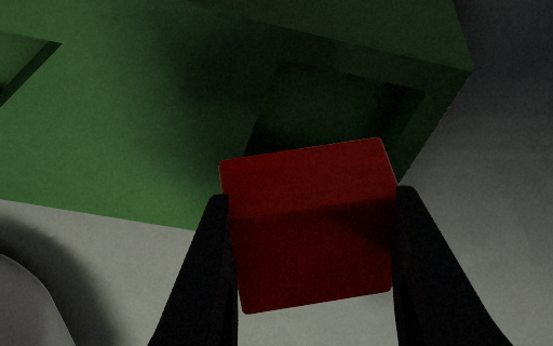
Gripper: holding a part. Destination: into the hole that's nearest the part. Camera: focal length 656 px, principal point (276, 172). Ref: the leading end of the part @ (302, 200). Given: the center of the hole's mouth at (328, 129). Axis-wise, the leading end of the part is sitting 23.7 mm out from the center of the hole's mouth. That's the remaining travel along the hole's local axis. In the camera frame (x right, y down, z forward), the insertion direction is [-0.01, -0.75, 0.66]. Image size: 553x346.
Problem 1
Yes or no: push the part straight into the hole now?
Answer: No. Swing the part's tail end 8.1° left, pivoting on its leading end. Roll it 19.6° clockwise, as seen from its tail end. Shift the part 6.6 mm right and 3.5 mm away from the camera. Then guide it straight in.
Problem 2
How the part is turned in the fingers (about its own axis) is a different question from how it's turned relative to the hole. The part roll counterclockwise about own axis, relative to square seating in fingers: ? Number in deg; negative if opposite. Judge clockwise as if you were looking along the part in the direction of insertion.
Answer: 0.7
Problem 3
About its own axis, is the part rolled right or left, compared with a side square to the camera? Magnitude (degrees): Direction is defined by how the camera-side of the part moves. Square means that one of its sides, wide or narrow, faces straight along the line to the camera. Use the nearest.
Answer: Right, 6.5°
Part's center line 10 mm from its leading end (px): (311, 238)
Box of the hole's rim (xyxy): [240, 57, 427, 187]
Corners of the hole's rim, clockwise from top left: (278, 57), (427, 91), (368, 187), (240, 163)
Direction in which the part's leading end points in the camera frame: [-0.15, -0.72, 0.68]
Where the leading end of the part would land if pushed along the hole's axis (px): (299, 120)
